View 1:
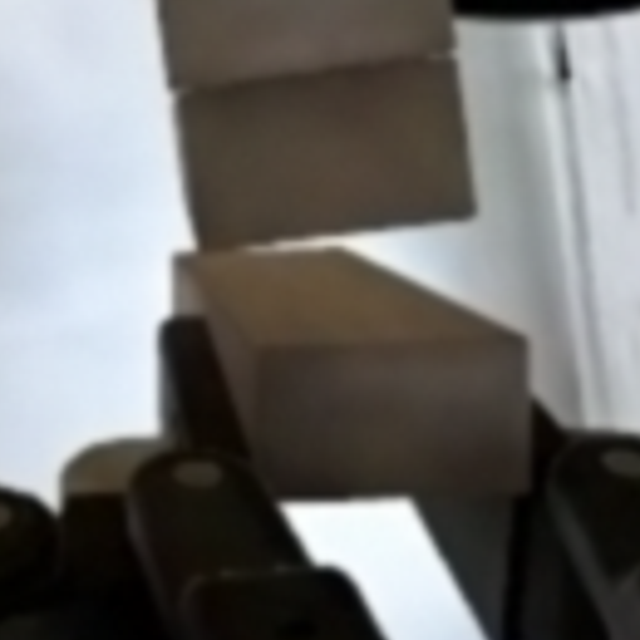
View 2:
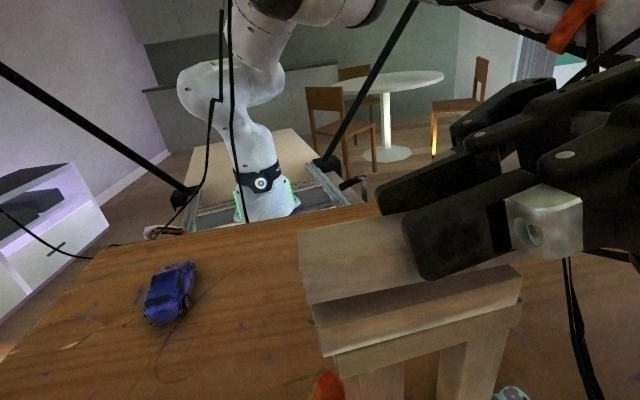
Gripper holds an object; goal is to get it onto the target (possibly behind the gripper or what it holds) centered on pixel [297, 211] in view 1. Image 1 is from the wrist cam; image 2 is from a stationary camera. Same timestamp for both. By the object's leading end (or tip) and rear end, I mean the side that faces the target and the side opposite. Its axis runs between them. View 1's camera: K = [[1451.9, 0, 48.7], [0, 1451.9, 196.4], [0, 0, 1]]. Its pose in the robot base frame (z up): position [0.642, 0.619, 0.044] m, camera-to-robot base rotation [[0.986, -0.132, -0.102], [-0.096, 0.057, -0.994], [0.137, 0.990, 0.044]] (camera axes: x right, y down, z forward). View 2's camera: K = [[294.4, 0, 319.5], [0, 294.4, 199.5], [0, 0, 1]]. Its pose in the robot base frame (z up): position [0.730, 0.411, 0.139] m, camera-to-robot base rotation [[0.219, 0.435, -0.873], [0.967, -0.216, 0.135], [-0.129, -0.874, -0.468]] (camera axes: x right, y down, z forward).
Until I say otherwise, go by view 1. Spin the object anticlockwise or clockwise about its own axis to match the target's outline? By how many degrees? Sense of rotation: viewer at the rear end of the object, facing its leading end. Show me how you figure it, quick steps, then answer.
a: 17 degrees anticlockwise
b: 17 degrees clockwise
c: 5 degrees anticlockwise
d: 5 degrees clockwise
Across its leading end, its midline runs from x=203, y=288 to x=417, y=280
Matched to the target, that would run from x=202, y=286 to x=419, y=281
So it's rolled about 5° clockwise
So: c
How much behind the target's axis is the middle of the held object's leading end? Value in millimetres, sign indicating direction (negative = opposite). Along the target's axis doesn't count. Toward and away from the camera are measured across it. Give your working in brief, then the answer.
View 1: leading end at x=310, y=284, target at x=297, y=211
View 2: leading end at x=408, y=261, target at x=408, y=277
Let g be the gap along the axis, d the offset away from view 1's camera, and s the offset to the right in view 1
s ≈ 0.4 mm
In view 1 it looks 8.4 mm out along the axis: 1.0 g - 0.08 d = 8.4
In view 2 it looks -0.1 mm across the axis (right is positive): -0.85 d + 0.53 s = -0.1
Solving: g = 8.4 mm, d = 0.4 mm
So: 0.4
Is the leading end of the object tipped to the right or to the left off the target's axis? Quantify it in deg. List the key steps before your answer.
Leading end at x=310, y=284
10 mm back along its center line: x=312, y=370
If it were straight, that would be at x=321, y=370
The difference has a component of 9.4 px to the left
At about 8.82 px/mm, that's 9.4 / 8.82 = 1.1 mm
Its rear end leans asin(1.1 / 10) = 6° that way, so its leading end points to the right
So: Right, 6 degrees
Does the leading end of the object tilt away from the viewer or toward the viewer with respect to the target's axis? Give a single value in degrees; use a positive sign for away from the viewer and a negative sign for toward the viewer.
-1
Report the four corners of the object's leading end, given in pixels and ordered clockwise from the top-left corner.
x=170, y=251, x=344, y=245, x=532, y=335, x=255, y=345
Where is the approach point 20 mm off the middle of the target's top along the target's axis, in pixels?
x=319, y=384
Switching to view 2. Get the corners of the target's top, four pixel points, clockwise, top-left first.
x=304, y=279, x=478, y=236, x=526, y=276, x=316, y=332
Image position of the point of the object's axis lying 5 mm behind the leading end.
x=407, y=249
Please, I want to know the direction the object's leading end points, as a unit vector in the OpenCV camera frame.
[0.17, 0.91, 0.38]
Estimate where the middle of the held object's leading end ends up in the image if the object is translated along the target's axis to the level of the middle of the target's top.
x=408, y=278
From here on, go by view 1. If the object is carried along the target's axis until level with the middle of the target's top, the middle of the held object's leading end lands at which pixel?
x=300, y=211
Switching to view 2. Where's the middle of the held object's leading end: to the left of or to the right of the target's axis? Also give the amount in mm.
Left, 0.1 mm
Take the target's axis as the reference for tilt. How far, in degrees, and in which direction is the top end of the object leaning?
4° to the left
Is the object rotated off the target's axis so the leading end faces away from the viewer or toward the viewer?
Toward
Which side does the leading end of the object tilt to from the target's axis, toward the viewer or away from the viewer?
Toward
